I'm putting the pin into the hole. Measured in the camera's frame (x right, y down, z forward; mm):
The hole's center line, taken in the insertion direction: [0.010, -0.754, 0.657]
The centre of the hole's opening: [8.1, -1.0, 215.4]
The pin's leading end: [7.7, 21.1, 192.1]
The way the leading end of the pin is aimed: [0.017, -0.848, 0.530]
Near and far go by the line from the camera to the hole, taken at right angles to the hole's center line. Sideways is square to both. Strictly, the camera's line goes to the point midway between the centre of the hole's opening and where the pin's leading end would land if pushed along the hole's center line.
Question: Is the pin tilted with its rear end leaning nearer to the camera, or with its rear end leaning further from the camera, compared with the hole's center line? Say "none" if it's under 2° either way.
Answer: Further

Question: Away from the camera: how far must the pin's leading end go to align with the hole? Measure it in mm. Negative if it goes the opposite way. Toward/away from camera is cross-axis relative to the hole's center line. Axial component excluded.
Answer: 3.0

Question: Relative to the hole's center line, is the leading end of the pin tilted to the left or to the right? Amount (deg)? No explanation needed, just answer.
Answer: Right, 1°
